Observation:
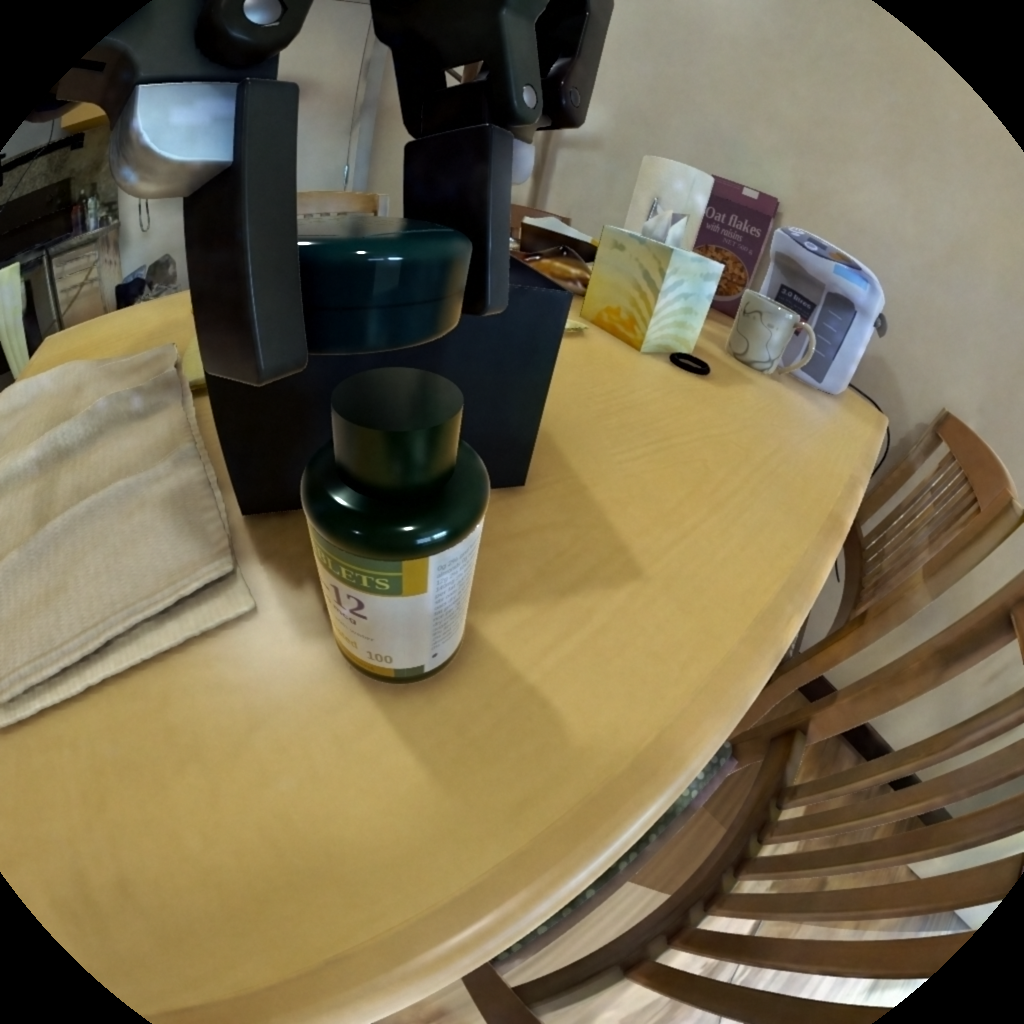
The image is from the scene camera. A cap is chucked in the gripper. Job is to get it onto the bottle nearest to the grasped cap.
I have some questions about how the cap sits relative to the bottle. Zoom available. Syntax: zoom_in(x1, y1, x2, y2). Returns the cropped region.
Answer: zoom_in(110, 180, 570, 640)
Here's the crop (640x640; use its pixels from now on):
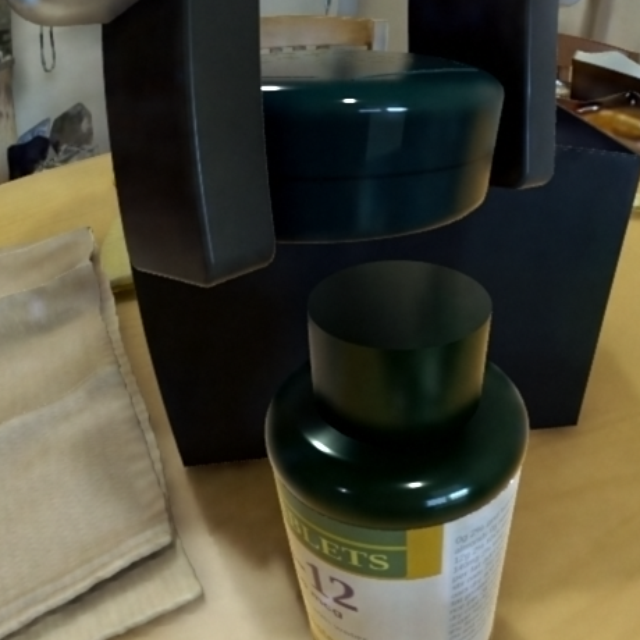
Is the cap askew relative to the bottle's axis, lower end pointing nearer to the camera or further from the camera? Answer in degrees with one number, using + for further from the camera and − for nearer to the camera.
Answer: 0
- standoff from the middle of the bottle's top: 24 mm
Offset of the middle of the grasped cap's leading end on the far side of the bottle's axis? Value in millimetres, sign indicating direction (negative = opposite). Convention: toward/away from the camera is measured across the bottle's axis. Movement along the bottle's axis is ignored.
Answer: -13
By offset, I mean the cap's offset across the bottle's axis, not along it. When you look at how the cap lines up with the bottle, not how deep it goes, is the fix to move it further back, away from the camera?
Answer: Yes
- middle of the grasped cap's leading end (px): [331, 184]
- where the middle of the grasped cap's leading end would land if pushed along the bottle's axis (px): [333, 343]
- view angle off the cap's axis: 72°
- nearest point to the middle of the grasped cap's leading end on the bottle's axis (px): [408, 158]
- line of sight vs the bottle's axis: 62°
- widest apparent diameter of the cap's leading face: 310 px
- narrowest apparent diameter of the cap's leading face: 98 px
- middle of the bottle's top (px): [399, 299]
